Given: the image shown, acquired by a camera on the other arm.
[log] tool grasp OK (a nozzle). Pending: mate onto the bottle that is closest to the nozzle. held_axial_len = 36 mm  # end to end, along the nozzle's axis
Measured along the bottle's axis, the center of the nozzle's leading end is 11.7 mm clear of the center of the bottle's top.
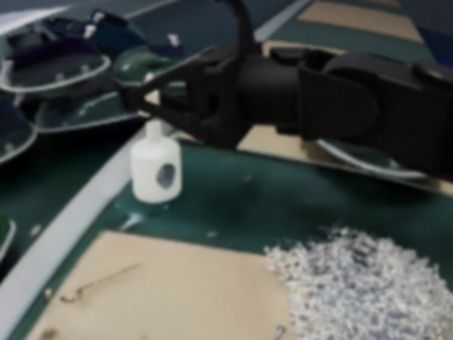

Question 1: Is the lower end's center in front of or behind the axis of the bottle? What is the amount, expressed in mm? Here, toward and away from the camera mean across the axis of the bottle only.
Hard to tell from this view: somewhere between 8.0 mm in front and 12.0 mm behind. I'd look again from closer, or from another side.
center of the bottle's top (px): [153, 123]
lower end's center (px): [149, 112]
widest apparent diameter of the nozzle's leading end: 20 px
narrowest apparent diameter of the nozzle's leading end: 7 px
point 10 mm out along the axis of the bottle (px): [152, 113]
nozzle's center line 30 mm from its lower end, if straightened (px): [146, 80]
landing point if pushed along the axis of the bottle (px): [150, 124]
